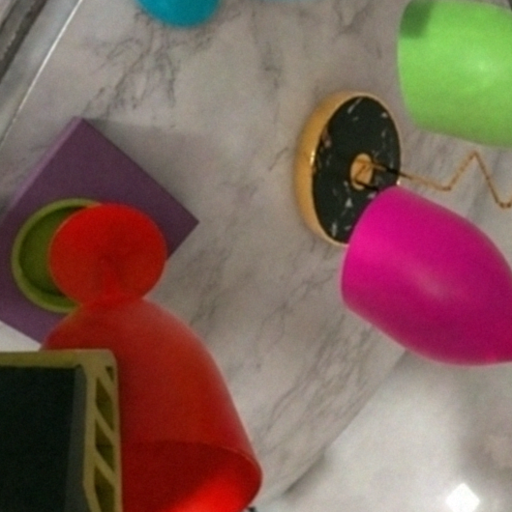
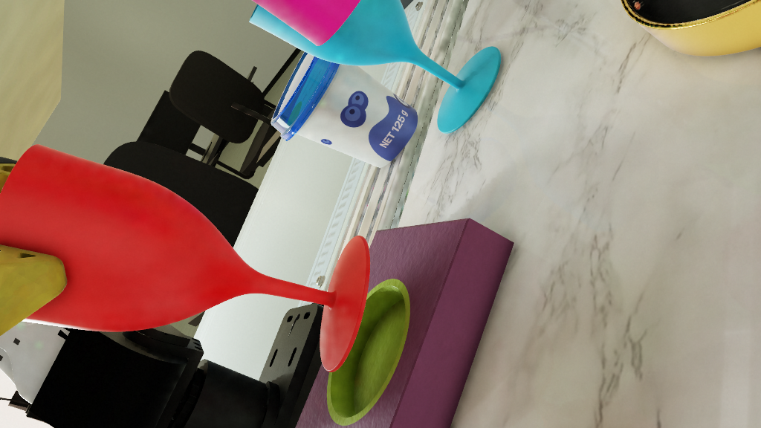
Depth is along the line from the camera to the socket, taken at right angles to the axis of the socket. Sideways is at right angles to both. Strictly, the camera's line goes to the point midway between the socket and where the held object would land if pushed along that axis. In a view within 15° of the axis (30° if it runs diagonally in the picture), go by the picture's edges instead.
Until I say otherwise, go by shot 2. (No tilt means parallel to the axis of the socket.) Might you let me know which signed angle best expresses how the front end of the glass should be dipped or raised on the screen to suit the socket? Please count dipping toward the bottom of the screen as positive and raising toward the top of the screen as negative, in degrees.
+11.2°
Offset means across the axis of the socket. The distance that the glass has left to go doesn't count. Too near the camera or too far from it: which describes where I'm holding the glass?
Too near the camera.
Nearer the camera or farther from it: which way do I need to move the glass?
Farther from it.
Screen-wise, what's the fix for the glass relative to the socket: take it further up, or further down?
Take it further down on the screen.
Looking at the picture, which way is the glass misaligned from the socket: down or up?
Up
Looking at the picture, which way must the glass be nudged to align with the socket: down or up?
Down
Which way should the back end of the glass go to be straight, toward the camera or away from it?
Toward the camera, by 4.9°.
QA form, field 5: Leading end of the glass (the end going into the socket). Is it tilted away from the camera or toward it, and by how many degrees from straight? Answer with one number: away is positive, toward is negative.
-4.9°
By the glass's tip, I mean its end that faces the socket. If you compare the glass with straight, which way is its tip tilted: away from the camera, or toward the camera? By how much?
Toward the camera, 4.9 degrees
